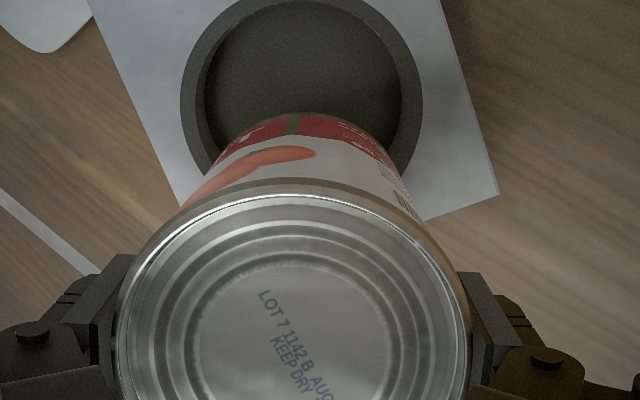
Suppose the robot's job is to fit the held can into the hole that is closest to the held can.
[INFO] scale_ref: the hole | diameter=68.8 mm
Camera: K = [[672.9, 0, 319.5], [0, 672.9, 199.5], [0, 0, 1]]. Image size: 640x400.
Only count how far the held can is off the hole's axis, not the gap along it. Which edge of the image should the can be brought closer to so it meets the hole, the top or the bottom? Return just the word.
top
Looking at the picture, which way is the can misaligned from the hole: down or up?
Down
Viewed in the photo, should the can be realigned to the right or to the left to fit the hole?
Left
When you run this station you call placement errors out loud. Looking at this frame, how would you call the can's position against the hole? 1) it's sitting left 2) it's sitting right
2
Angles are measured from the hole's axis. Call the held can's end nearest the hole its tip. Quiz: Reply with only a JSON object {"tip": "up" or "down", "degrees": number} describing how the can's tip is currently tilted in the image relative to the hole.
{"tip": "down", "degrees": 1.9}
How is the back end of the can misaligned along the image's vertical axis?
Tilted up
